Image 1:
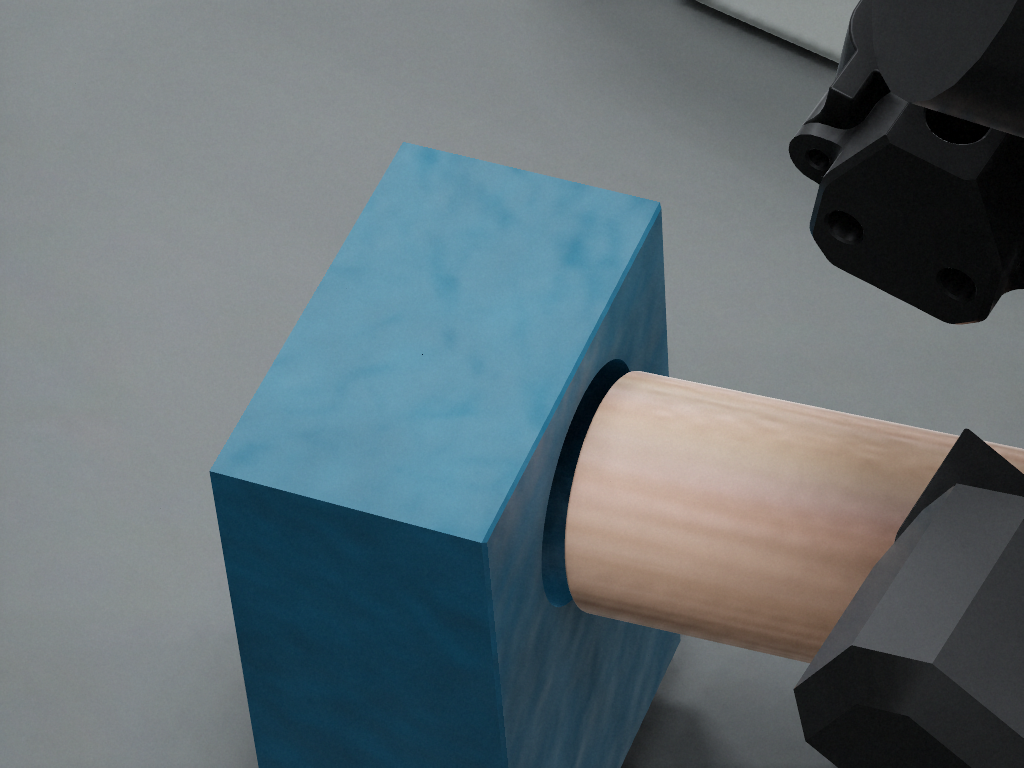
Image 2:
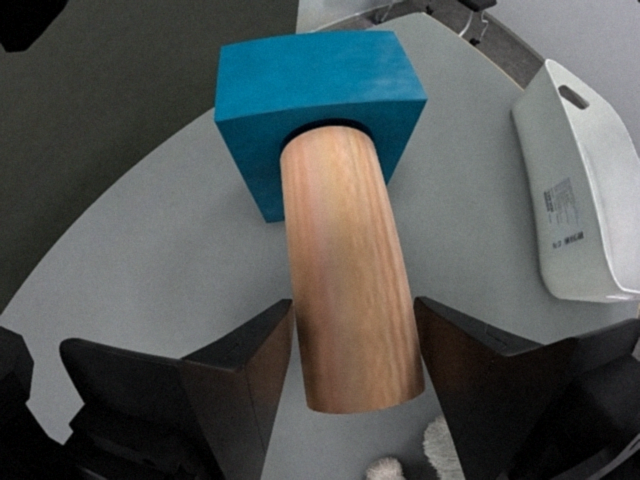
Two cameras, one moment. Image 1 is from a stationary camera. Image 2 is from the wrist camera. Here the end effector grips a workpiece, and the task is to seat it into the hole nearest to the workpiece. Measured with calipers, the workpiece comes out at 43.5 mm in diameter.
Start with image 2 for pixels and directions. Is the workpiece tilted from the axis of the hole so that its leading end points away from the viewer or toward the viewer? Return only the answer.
Away
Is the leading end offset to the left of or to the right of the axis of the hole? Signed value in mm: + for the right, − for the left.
0
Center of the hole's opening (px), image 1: [588, 483]
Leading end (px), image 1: [612, 491]
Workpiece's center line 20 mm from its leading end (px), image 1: [718, 514]
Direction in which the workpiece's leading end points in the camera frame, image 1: [-0.91, -0.19, 0.36]
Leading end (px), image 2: [327, 157]
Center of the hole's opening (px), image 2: [327, 149]
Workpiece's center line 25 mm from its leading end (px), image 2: [336, 205]
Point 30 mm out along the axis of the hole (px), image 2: [338, 208]
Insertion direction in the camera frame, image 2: [-0.14, -0.95, 0.26]
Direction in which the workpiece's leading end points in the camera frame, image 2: [-0.13, -0.93, 0.34]
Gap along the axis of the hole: 5 mm
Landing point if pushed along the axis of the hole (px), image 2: [326, 149]
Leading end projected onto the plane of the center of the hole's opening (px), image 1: [588, 485]
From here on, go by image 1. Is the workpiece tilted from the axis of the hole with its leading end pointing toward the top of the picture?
No
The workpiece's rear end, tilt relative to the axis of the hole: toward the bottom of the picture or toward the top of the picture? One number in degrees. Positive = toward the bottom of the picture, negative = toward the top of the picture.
-2.2
